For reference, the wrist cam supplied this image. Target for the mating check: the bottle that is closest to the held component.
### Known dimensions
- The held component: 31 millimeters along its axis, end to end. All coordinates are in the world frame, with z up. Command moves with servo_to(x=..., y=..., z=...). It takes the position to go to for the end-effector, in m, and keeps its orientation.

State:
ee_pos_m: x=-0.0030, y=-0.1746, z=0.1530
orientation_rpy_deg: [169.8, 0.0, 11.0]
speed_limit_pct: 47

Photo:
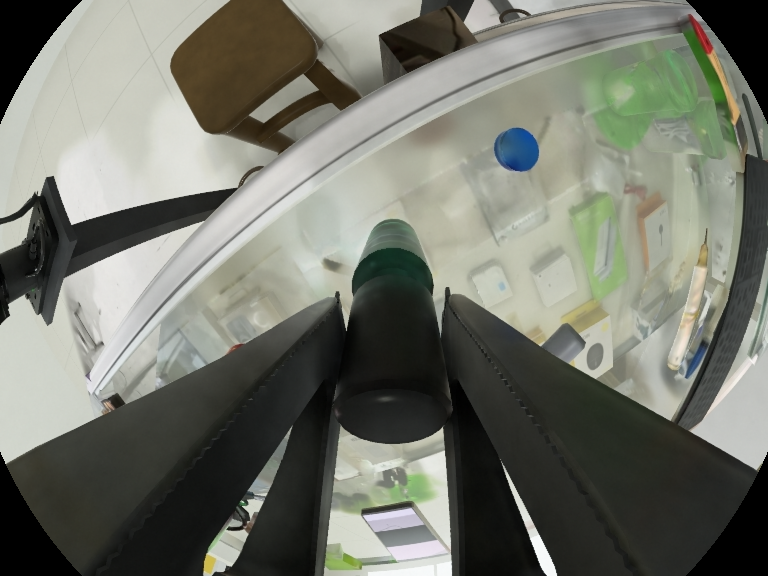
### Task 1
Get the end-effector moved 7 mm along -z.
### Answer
servo_to(x=-0.0030, y=-0.1746, z=0.1460)
